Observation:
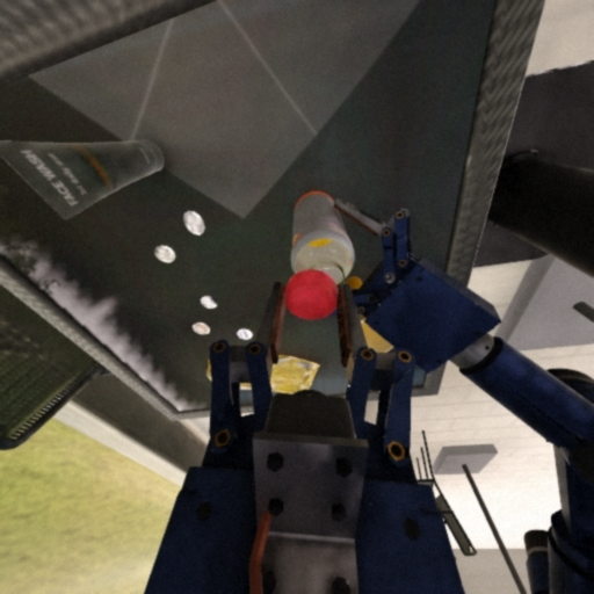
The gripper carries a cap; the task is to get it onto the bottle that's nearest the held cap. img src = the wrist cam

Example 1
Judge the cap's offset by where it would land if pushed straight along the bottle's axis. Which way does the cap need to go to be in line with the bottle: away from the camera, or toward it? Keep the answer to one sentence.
It needs to go away from the camera.

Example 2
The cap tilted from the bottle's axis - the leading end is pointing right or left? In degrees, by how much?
Right, 4.2 deg

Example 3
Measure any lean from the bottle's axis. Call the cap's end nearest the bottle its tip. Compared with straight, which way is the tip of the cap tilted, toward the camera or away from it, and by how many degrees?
Toward the camera, 8.6°

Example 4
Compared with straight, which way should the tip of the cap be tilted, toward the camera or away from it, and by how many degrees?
Away from the camera, 8.6°
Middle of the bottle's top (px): (326, 283)
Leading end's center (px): (311, 287)
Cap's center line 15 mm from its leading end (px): (311, 301)
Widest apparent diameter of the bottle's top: 37 px
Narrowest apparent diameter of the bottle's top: 30 px
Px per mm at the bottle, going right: 1.2
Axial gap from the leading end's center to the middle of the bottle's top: 10.2 mm
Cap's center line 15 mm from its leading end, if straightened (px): (312, 299)
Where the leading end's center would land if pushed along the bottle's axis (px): (311, 279)
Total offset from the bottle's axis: 12.7 mm
